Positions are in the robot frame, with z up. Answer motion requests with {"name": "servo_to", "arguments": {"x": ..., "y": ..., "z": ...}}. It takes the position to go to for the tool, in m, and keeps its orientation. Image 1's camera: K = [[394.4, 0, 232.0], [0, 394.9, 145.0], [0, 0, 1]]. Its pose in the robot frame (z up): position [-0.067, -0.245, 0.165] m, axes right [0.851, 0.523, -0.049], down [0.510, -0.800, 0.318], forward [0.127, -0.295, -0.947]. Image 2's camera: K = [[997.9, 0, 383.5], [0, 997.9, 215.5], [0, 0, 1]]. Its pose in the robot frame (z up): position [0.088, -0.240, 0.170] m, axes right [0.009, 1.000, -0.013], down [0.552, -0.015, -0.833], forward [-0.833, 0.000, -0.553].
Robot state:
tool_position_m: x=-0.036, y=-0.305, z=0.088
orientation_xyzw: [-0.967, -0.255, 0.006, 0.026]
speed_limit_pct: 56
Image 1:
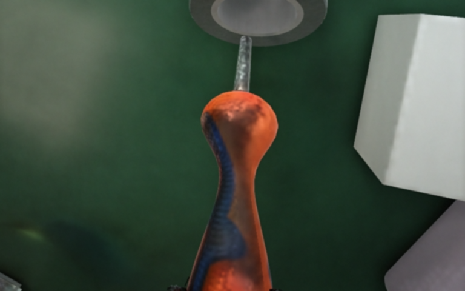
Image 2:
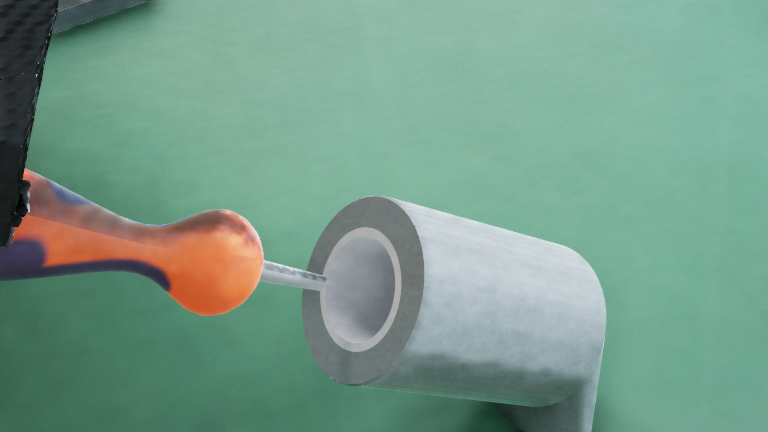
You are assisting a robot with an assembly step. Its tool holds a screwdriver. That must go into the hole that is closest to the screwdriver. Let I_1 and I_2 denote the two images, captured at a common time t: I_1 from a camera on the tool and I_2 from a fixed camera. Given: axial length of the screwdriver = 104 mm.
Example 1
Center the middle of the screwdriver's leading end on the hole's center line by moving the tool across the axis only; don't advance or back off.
{"name": "servo_to", "arguments": {"x": -0.034, "y": -0.303, "z": 0.089}}

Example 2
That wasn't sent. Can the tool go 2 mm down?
{"name": "servo_to", "arguments": {"x": -0.036, "y": -0.305, "z": 0.086}}
